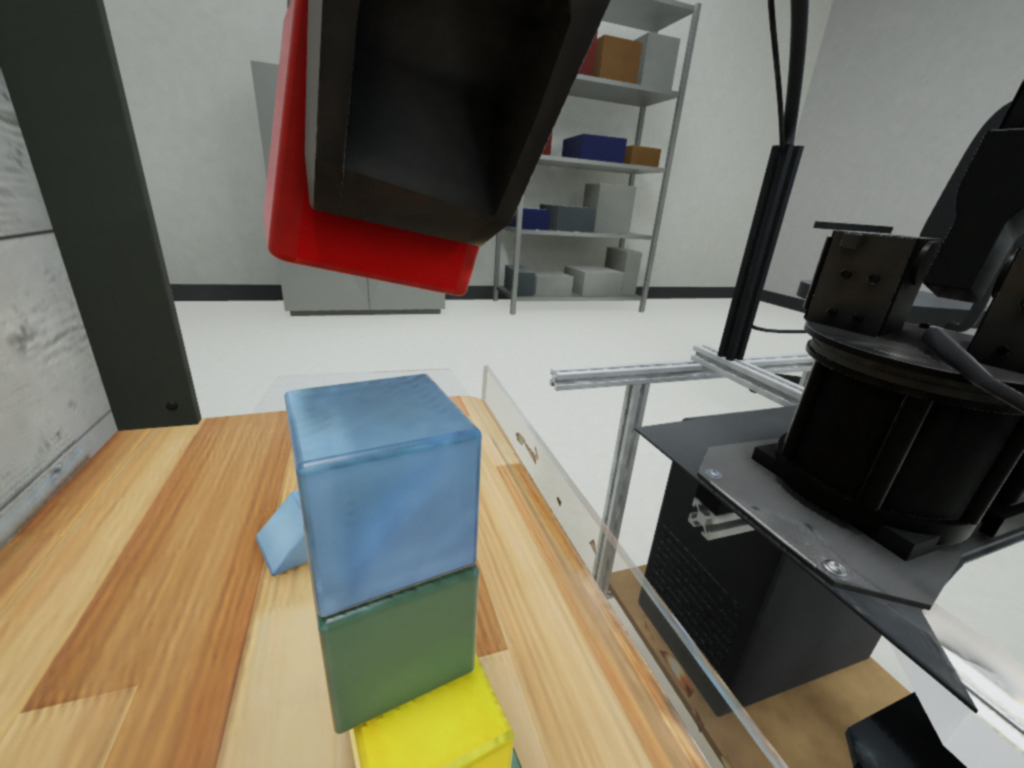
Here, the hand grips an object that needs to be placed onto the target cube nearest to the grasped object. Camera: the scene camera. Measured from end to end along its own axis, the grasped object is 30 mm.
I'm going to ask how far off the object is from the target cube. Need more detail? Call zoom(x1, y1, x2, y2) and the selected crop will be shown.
zoom(200, 220, 620, 640)
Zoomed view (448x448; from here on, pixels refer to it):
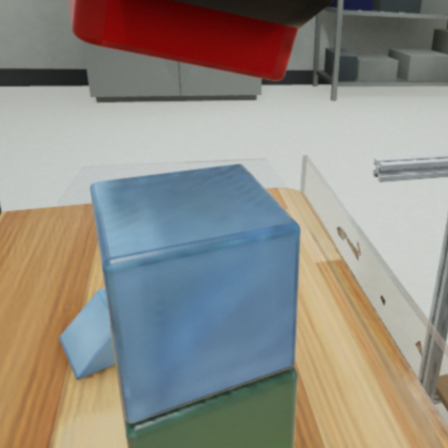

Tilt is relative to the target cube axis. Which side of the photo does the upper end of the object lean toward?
The right.

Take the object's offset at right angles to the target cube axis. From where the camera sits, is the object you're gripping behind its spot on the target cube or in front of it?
Behind

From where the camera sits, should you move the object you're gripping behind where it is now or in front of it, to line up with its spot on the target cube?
In front

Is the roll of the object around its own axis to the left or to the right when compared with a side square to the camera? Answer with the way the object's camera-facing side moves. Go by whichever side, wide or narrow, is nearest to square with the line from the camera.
right
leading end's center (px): [173, 39]
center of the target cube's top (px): [189, 200]
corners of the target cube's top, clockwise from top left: [87, 179], [243, 160], [303, 224], [100, 265]
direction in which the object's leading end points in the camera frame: [-0.31, 0.88, 0.36]
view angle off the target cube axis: 64°
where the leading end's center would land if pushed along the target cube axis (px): [182, 185]
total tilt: 14°
